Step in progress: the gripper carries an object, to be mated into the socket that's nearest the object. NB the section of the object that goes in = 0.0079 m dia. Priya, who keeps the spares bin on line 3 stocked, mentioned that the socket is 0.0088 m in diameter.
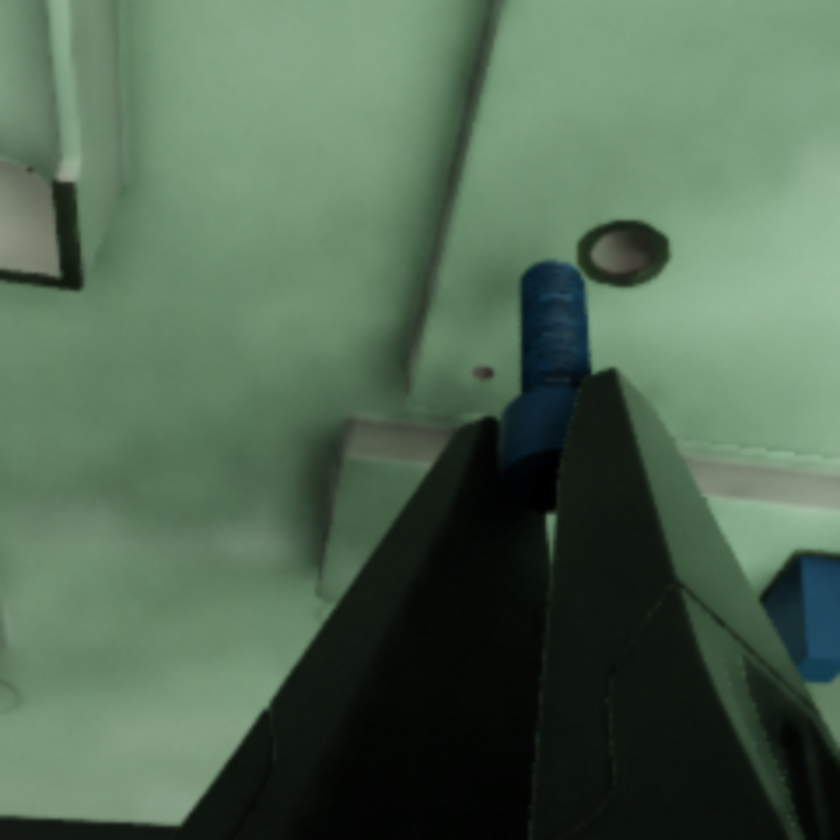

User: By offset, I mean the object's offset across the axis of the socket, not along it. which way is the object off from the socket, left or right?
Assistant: left
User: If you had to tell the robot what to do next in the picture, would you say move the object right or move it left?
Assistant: I'd say move it right.
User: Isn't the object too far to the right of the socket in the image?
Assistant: No
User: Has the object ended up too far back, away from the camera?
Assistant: No
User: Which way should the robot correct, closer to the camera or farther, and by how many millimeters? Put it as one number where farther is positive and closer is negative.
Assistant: +9.5 mm
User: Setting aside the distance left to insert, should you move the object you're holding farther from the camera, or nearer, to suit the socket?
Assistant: Farther
